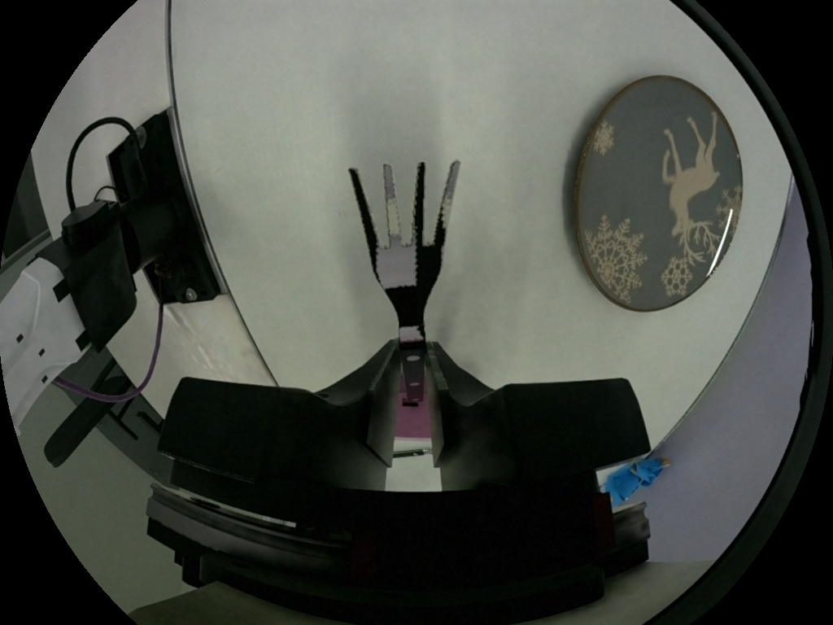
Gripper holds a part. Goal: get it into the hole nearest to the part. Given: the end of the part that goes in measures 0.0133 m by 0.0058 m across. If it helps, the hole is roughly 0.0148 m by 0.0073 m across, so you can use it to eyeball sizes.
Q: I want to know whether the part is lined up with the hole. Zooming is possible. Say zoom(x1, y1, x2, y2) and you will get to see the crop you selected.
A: zoom(380, 360, 480, 460)
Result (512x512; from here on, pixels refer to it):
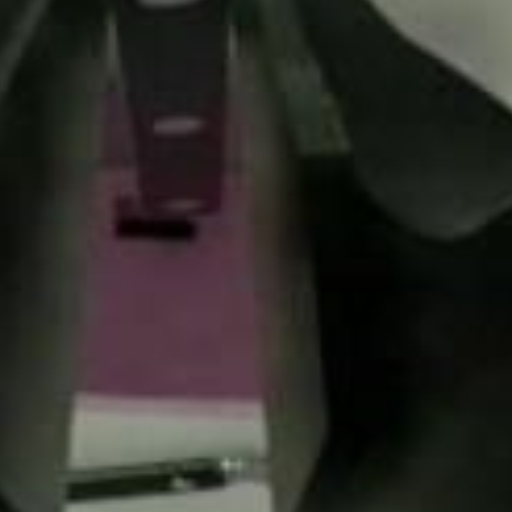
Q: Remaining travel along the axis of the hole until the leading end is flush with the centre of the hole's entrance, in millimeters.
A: Unclear when looking along the axis: roughly 2 to 28 mm. A look from the side would settle it.
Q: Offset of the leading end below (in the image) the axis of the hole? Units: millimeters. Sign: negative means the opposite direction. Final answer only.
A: -0.1
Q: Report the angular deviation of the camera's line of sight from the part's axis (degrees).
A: 13
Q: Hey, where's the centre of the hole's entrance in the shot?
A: (154, 218)
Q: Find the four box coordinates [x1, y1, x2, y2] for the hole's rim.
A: [109, 196, 198, 240]
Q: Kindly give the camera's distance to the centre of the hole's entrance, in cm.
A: 25.6 cm
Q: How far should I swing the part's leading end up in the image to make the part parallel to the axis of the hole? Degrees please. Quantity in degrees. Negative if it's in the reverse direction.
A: 0
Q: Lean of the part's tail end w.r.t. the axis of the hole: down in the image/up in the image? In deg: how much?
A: 0 degrees
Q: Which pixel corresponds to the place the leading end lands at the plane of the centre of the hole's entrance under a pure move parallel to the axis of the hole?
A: (181, 217)
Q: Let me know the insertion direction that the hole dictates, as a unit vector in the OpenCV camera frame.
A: [0.00, 0.50, 0.87]
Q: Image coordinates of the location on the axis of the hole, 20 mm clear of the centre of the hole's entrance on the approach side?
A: (151, 192)
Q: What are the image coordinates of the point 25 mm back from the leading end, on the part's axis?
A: (179, 168)
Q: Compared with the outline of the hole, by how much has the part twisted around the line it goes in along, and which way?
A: Anticlockwise, 7°.
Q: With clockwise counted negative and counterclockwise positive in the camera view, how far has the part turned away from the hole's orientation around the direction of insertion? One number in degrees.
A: +7°
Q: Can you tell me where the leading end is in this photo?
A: (181, 205)
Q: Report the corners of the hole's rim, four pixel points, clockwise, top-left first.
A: (111, 196), (198, 199), (196, 240), (109, 237)
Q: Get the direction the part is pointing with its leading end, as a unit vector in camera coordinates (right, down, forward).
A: [0.01, 0.50, 0.86]
